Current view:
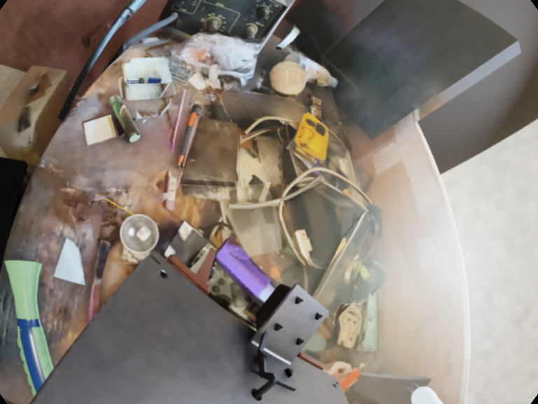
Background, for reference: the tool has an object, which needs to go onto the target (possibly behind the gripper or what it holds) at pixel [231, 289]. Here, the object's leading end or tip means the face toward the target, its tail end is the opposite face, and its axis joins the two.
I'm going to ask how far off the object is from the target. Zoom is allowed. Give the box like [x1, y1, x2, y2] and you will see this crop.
[120, 110, 360, 350]
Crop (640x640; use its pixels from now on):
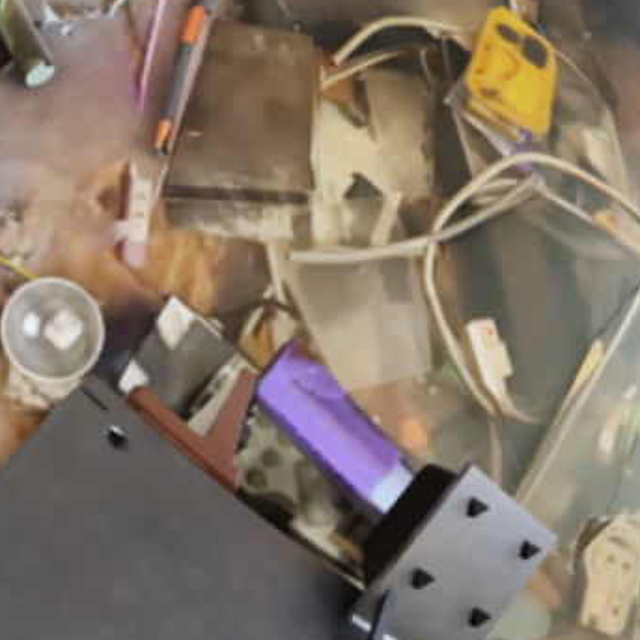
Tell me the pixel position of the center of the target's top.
(297, 478)
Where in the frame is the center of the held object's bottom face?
(332, 442)
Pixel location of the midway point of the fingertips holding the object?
(314, 480)
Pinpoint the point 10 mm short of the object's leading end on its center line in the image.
(349, 438)
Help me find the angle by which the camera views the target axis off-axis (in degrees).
24°
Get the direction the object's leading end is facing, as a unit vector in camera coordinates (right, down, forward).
[-0.62, 0.37, 0.69]
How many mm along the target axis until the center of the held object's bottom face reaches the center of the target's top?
24.2 mm
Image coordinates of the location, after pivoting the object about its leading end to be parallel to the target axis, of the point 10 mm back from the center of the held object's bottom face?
(347, 438)
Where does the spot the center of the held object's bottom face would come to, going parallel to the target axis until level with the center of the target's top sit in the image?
(302, 448)
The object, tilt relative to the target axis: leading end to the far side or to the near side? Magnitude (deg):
near side, 6°
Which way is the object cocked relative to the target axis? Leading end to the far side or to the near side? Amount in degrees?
near side, 6°
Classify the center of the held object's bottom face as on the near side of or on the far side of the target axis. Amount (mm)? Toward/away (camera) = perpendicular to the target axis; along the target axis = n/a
far side, 3.9 mm
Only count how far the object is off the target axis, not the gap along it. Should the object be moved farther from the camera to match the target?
No
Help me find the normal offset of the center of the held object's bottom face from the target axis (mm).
11.1 mm
